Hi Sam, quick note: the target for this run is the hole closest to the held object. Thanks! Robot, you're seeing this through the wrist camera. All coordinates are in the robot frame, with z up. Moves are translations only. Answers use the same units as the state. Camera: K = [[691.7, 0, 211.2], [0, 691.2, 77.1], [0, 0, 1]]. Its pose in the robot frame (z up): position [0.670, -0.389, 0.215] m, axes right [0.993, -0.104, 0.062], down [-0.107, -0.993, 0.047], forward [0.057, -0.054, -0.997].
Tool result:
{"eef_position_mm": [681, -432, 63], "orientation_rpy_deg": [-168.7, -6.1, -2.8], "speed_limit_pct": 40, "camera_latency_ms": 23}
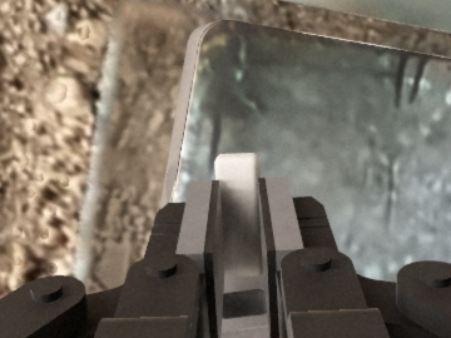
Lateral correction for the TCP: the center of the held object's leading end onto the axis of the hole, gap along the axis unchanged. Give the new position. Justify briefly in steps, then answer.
Now at [681, -432, 63]
Move by [-1, -1, 2]
x: 681 - 1 = 680
y: -432 - 1 = -433
z: 63 + 2 = 65
Final answer: [680, -433, 65]
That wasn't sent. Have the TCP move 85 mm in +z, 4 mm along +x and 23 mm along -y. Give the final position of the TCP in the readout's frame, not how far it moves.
[685, -455, 148]
